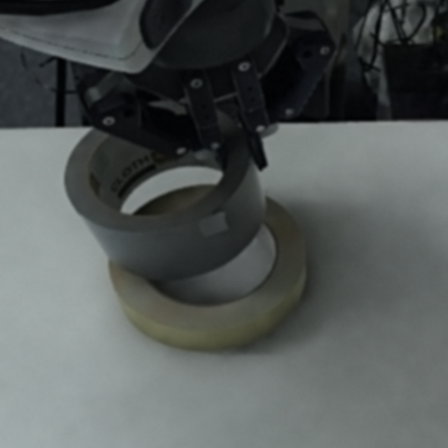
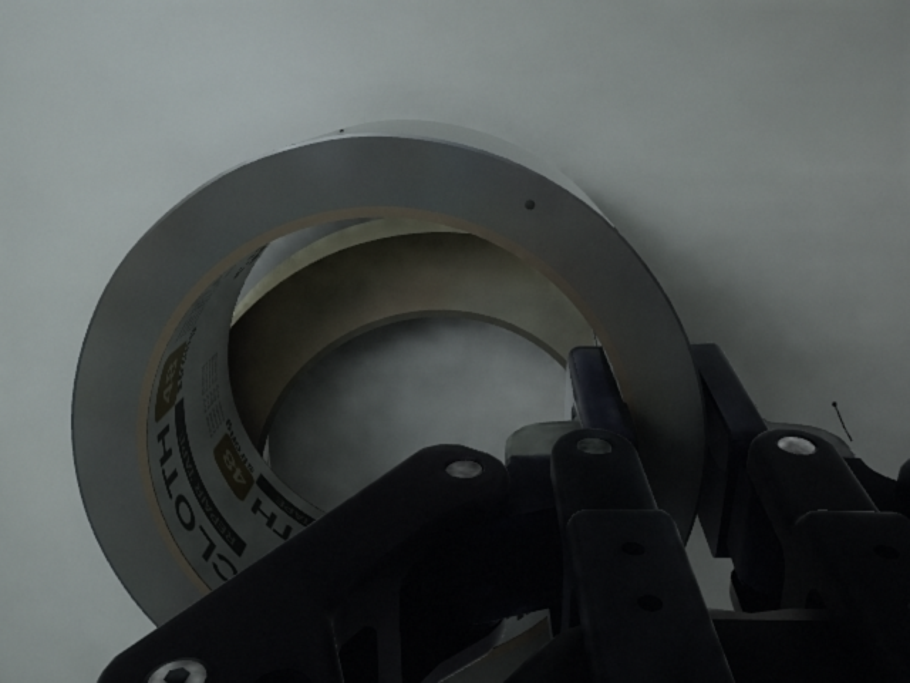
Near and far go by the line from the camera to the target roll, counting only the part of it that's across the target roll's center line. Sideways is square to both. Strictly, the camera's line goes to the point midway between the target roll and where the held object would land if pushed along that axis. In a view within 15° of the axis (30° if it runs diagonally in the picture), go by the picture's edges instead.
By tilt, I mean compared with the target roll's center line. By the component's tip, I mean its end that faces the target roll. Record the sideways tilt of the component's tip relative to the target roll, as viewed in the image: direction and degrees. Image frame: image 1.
Right, 8.7°
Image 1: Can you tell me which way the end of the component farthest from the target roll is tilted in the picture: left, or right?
Left
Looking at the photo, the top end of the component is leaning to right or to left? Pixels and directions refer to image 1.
left
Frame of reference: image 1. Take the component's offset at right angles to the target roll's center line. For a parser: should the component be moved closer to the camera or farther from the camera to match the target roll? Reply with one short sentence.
It should be moved closer to the camera.
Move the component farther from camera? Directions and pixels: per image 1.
No
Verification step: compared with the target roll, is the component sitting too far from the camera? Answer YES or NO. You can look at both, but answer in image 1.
YES
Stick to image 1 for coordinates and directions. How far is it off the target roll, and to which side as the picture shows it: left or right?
11 mm to the left
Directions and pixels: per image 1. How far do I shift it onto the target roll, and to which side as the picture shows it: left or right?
11 mm to the right
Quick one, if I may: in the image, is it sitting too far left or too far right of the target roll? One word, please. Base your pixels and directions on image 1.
left
